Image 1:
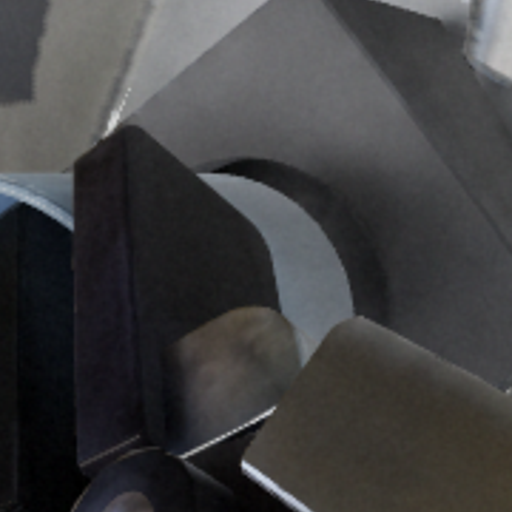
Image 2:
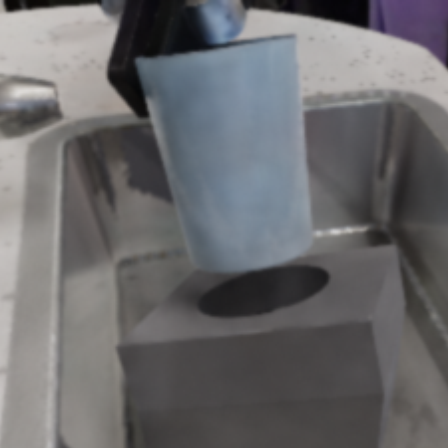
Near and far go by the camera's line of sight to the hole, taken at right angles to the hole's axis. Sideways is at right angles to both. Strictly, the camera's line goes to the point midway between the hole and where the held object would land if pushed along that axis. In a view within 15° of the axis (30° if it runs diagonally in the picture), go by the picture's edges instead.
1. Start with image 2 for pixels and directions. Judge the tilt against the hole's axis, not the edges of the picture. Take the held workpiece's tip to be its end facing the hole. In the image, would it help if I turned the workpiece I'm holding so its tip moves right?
Yes
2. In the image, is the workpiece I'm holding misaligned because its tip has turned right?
No
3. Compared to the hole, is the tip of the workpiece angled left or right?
Left.
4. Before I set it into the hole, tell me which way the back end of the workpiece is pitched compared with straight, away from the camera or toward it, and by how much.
Toward the camera by 2.6°
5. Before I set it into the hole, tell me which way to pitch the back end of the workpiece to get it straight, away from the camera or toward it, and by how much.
Away from the camera by 2.6°
